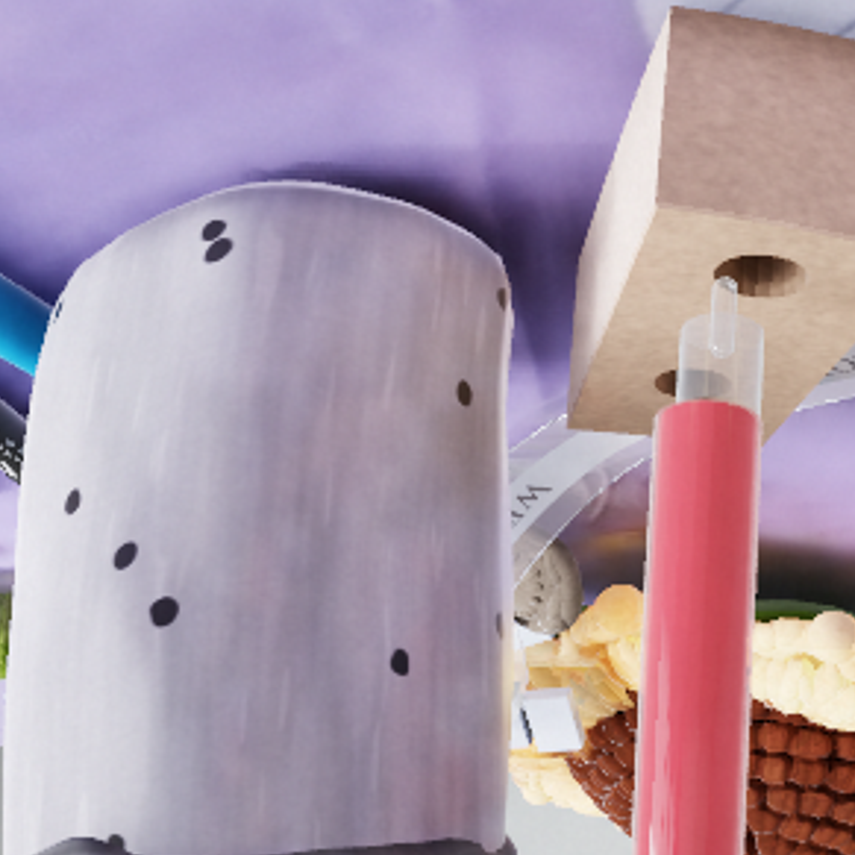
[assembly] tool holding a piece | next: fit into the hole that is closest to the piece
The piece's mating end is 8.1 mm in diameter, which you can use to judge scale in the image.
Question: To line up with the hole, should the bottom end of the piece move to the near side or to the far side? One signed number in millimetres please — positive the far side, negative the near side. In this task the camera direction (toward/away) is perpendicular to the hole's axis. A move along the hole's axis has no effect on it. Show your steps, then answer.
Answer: Leading end at x=725, y=278, hole at x=761, y=276
Gap along the axis ≈ 0.1 mm
Pushed straight in, it lands at x=725, y=277
Its miss has a component of 2.6 px to the far side
Scale that way ≈ 4.49 px/mm
Offset = 2.6 / 4.49 = 0.6 mm
So: -0.6

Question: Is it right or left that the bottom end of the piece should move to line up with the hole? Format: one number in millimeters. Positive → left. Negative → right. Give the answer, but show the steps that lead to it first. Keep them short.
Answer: Leading end at x=725, y=278, hole at x=761, y=276
Gap along the axis ≈ 0.1 mm
Pushed straight in, it lands at x=725, y=277
Its miss has a component of 35.7 px left
Scale that way ≈ 10.12 px/mm
Offset = 35.7 / 10.12 = 3.5 mm
So: -3.5

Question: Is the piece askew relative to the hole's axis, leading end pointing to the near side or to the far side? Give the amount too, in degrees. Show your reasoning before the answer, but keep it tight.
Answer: If it were straight, the piece would be seen about 59° from end-on
It's seen about 54° from end-on
Its tail end leans 59 - 54 = 5° to the near side, so its leading end points to the far side
So: 5 deg to the far side
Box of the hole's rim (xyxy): [713, 254, 809, 298]
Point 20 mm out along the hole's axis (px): x=754, y=434
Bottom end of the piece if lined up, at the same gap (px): x=761, y=277
